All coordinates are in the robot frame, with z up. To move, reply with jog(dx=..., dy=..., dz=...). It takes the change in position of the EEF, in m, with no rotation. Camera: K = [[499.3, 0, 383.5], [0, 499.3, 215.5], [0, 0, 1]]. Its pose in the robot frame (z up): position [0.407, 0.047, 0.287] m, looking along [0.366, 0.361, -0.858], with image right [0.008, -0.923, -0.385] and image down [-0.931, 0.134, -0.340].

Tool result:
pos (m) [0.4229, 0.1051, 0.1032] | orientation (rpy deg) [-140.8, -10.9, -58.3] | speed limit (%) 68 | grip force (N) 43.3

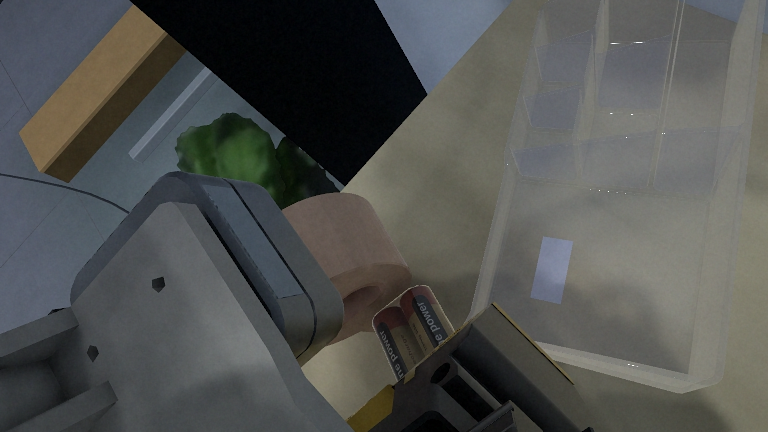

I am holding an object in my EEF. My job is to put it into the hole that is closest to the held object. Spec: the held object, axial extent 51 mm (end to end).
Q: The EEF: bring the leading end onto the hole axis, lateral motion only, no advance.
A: jog(dx=-0.0084, dy=0.0149, dz=0.0156)
